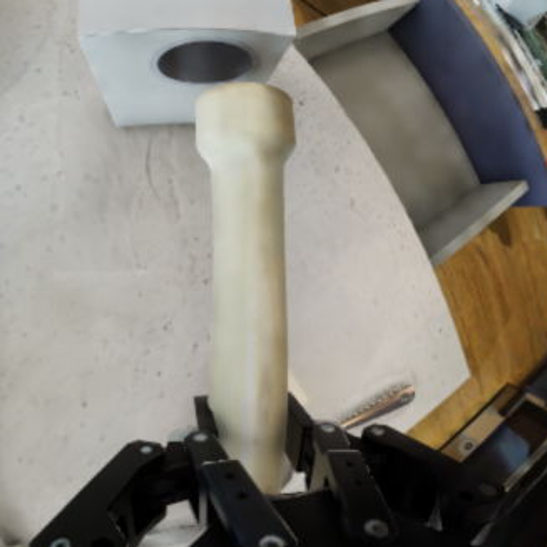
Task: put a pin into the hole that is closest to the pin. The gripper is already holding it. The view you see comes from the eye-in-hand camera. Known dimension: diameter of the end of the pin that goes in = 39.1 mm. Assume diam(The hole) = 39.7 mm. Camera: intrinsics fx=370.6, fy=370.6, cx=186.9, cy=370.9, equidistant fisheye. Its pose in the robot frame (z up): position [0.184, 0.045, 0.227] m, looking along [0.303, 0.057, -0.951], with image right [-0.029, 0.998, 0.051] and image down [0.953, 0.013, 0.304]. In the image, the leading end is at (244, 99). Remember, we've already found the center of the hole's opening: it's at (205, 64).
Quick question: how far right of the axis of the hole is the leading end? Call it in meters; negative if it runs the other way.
0.0147
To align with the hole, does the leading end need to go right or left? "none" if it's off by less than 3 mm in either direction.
left
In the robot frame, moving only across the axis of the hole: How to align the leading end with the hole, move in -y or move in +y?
-y
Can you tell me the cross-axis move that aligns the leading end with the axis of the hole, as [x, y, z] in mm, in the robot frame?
[1.0, -14.0, -5.1]
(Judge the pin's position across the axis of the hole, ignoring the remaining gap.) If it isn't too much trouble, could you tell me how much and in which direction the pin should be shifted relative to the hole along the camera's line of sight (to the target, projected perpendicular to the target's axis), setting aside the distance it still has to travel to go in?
2.7 mm away from the camera
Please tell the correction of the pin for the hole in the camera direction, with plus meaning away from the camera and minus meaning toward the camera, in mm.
+2.7 mm
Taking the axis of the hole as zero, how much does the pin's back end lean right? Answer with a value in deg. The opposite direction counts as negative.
-0.6
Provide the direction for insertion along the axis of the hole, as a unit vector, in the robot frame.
[-1.00, -0.07, 0.00]
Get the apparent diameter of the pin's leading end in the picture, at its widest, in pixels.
95 px
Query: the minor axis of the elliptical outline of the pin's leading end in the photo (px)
36 px
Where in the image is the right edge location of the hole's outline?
(253, 62)
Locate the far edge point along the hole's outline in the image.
(208, 83)
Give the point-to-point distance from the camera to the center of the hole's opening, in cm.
17.3 cm
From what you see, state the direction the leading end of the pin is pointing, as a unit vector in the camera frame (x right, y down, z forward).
[-0.03, -0.95, -0.30]
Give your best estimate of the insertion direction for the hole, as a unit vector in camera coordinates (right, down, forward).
[-0.04, -0.95, -0.31]
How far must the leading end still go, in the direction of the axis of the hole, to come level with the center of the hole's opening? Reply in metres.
0.0198 m
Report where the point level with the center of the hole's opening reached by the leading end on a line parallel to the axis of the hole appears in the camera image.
(240, 60)
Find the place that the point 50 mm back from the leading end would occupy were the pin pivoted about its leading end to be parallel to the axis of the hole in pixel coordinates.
(250, 216)
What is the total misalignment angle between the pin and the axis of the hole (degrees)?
0.6 degrees
